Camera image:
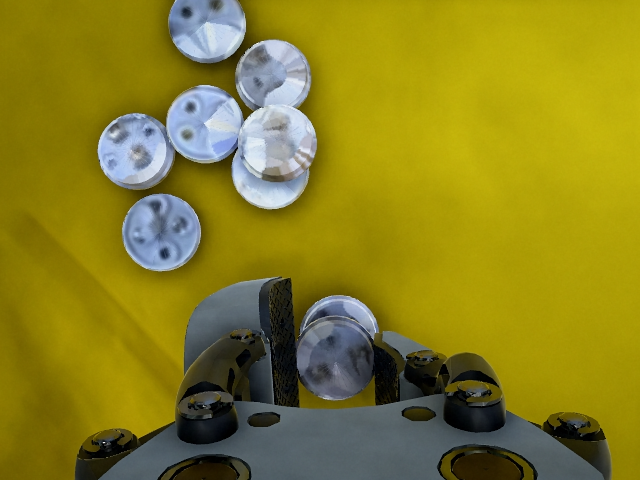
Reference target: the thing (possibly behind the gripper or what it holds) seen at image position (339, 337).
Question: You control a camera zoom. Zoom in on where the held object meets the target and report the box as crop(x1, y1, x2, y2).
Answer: crop(230, 260, 440, 470)
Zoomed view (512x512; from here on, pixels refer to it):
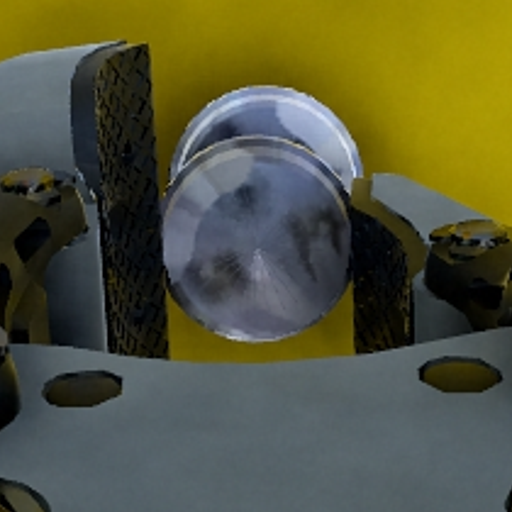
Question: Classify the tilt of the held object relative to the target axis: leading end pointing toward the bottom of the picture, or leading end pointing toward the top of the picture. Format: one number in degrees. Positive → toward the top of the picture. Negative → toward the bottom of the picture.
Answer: 4
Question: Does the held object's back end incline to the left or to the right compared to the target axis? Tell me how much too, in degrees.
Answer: 0°
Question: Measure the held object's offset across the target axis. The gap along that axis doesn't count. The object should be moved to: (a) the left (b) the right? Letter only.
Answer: b
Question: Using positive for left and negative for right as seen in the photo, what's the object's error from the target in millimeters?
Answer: +1.5 mm
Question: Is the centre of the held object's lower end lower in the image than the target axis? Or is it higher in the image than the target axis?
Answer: Lower
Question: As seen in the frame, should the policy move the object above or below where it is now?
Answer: Above
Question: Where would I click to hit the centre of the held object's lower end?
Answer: x=256, y=234
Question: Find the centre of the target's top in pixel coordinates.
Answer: x=266, y=188
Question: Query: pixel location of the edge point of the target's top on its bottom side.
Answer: x=267, y=278
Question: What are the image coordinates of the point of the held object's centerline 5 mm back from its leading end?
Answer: x=256, y=244
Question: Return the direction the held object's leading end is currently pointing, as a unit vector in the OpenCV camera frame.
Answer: [0.01, -0.04, 1.00]
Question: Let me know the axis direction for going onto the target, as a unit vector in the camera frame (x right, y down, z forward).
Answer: [0.01, 0.02, 1.00]
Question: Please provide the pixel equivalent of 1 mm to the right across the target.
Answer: 7.6
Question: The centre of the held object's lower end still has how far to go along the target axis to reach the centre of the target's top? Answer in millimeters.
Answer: Unclear from nearly end-on: probably 0 to 20 mm. A side view would settle it.
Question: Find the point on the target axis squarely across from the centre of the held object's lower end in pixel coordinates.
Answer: x=267, y=192
